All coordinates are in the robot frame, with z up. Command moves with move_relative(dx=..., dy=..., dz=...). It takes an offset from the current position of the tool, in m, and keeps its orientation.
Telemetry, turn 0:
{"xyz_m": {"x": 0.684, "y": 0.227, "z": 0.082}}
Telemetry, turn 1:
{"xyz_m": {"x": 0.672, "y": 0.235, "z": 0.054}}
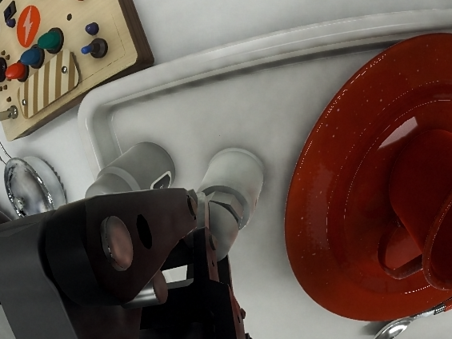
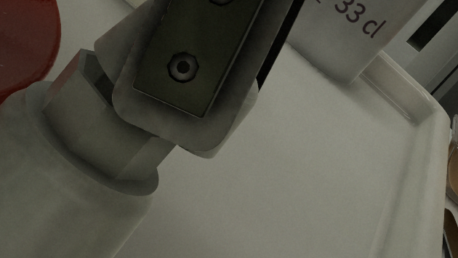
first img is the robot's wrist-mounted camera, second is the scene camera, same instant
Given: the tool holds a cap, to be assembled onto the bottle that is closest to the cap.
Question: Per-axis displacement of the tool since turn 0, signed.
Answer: {"x": -0.012, "y": 0.008, "z": -0.028}
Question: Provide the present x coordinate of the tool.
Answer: 0.672 m
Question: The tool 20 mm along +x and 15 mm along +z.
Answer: move_relative(dx=0.020, dy=0.000, dz=0.015)
